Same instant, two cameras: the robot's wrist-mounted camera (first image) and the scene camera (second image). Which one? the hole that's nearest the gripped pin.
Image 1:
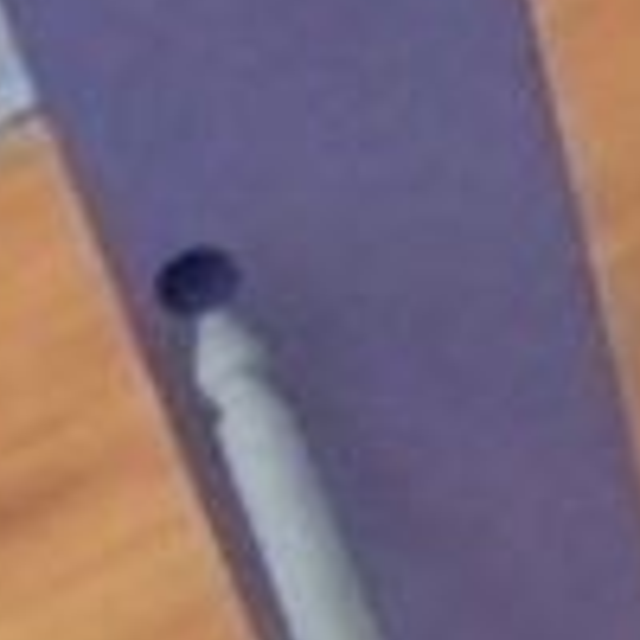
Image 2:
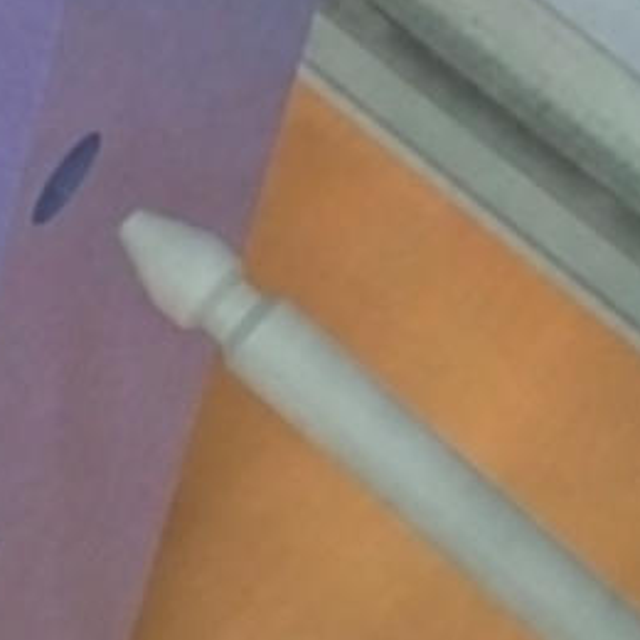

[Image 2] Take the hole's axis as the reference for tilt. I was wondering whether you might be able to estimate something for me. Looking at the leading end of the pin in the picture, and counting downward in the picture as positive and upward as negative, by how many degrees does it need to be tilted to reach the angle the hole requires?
+6°
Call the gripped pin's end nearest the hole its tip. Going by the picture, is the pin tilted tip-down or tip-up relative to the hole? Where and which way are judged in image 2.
tip-up
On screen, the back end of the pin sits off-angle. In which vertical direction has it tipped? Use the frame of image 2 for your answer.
Down
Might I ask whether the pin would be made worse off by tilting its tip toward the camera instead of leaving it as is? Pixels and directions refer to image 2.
Yes
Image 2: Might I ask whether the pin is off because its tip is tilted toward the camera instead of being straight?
Yes
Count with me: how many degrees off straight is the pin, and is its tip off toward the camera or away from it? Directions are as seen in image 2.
9 degrees, toward the camera.
